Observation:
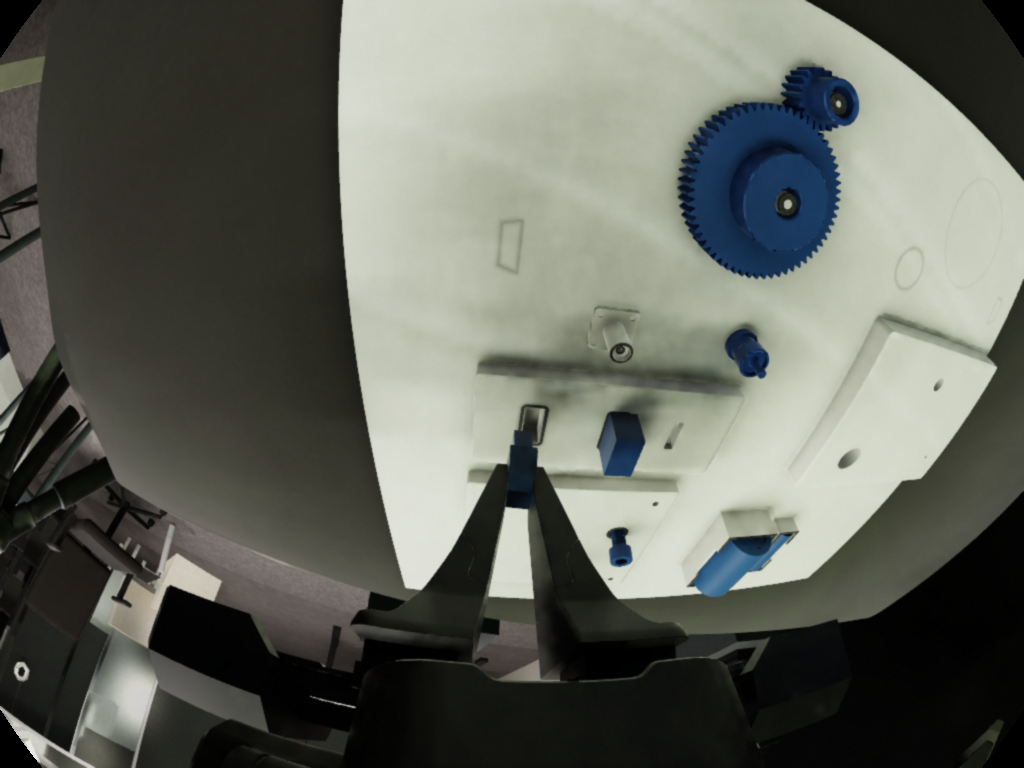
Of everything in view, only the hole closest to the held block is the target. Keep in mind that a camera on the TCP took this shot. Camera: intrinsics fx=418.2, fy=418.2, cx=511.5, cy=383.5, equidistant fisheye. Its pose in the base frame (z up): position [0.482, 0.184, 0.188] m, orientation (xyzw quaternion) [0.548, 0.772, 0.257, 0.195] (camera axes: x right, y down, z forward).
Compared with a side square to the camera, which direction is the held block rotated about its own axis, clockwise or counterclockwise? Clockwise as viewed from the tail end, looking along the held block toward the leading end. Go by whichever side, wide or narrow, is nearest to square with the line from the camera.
clockwise
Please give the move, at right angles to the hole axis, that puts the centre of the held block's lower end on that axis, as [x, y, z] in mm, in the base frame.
[0.3, 5.7, 0.0]
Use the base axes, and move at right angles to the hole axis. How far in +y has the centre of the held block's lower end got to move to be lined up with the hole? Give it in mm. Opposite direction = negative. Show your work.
Move right ≈ 5.2 mm, along [-0.35, 0.94, 0.00]
Move away from the camera ≈ 2.3 mm, along [0.94, 0.35, 0.00]
y: 5.2 × 0.94 + 2.3 × 0.35 = 5.7 mm
=> 5.7
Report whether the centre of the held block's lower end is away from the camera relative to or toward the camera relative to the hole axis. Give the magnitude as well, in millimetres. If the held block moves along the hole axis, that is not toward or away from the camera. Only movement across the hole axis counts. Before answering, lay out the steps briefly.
Leading end at [519, 448], hole at [532, 426]
Gap along the axis ≈ 14.7 mm
Pushed straight in, it lands at [519, 422]
Its miss has a component of 4.0 px toward the camera
Scale that way ≈ 1.76 px/mm
Offset = 4.0 / 1.76 = 2.3 mm
=> 2.3 mm toward
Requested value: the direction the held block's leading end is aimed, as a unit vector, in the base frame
[0.03, 0.00, -1.00]
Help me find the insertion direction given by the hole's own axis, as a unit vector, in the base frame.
[0.00, 0.00, -1.00]
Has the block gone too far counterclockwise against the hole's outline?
No
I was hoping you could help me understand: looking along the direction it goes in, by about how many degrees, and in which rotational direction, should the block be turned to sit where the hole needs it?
3° counterclockwise
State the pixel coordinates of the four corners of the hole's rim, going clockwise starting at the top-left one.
[525, 407], [544, 409], [538, 443], [520, 441]
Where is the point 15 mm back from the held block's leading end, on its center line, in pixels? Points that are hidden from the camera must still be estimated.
[519, 477]
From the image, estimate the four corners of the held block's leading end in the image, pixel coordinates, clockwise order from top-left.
[514, 429], [532, 431], [524, 464], [507, 463]
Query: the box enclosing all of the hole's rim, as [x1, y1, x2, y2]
[520, 407, 544, 443]
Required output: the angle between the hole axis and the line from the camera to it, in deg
43
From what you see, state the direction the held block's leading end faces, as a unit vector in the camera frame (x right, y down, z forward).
[0.01, -0.59, 0.81]
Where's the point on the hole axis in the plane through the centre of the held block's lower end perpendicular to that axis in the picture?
[532, 451]
